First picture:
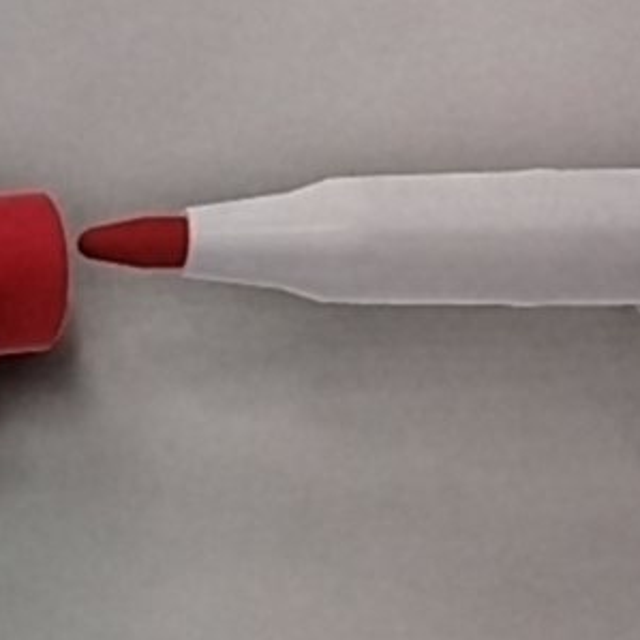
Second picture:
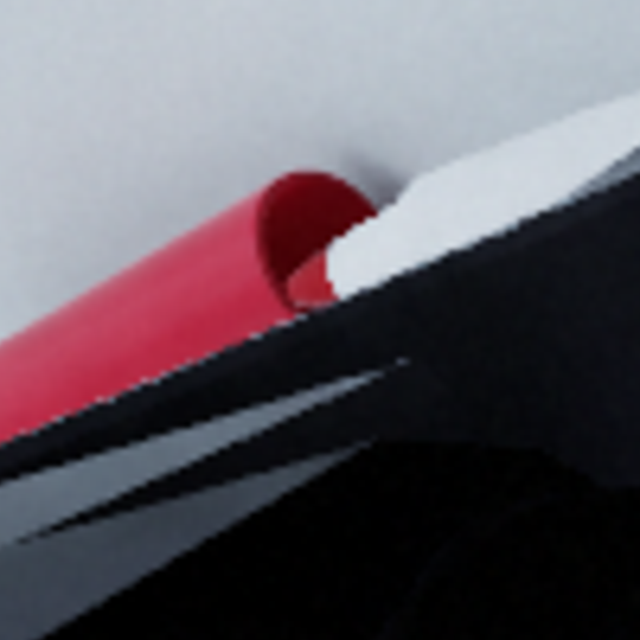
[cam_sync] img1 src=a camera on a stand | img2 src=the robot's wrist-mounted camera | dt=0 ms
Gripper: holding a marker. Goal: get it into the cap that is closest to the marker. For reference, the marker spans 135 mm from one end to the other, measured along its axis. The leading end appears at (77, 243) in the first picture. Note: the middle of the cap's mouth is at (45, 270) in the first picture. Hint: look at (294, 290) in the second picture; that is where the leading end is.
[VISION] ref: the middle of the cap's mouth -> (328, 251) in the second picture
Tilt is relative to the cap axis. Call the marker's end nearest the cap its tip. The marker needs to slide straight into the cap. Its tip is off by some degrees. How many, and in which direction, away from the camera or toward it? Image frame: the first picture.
6 degrees, away from the camera.
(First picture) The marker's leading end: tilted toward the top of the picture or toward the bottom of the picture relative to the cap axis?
Up
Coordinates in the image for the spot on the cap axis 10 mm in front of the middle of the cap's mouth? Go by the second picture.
(424, 196)
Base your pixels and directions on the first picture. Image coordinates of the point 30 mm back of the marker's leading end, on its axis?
(569, 237)
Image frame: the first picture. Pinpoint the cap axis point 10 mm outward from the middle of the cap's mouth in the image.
(192, 258)
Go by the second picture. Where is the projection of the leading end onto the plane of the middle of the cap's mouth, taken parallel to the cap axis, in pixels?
(286, 295)
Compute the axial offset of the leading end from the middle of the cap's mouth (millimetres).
1 mm
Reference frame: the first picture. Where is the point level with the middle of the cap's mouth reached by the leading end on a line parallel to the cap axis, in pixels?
(63, 244)
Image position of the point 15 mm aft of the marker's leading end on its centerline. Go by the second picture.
(448, 243)
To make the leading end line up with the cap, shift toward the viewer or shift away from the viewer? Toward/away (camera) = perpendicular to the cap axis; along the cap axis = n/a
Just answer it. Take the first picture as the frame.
Away
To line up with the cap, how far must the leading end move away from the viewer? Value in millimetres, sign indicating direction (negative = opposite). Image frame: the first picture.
4
